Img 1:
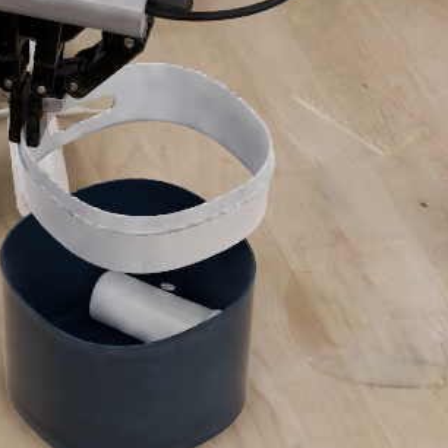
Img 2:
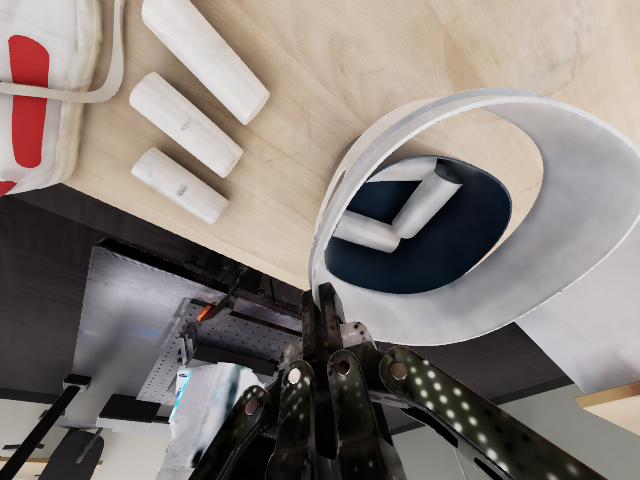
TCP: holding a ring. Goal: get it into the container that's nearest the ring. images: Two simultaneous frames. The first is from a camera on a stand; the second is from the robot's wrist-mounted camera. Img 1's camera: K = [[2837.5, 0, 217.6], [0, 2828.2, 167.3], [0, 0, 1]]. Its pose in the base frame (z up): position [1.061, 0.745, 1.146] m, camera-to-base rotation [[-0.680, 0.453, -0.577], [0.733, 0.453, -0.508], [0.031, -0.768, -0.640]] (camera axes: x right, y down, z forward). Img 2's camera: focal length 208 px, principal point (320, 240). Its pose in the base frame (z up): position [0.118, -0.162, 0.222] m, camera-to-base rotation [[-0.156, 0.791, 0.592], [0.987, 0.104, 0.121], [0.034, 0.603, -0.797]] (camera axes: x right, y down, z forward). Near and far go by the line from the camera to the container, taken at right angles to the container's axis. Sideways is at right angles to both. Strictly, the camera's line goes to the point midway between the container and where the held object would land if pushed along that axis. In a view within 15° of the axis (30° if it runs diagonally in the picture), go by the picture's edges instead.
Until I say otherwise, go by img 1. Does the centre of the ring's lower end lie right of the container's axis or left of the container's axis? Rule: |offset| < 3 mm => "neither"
right
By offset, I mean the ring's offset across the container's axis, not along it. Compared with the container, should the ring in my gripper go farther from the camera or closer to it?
It should go closer to the camera.
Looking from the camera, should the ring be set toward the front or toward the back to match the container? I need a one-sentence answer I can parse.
It should be set toward the front.
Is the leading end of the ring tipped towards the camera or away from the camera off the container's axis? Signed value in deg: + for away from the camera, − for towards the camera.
-1
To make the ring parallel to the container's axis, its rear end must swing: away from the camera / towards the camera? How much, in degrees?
1 degree towards
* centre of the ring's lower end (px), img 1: (144, 194)
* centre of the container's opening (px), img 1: (127, 260)
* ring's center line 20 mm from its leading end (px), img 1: (146, 167)
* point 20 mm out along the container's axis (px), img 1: (127, 233)
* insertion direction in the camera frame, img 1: [-0.03, 0.77, 0.64]
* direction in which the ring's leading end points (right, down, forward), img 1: [-0.05, 0.78, 0.63]
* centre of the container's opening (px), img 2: (410, 245)
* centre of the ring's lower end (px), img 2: (419, 225)
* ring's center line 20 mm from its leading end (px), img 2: (434, 245)
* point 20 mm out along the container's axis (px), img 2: (421, 262)
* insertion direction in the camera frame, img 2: [-0.03, -0.60, 0.80]
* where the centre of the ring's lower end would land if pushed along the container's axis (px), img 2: (407, 209)
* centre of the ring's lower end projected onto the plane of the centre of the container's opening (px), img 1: (144, 221)
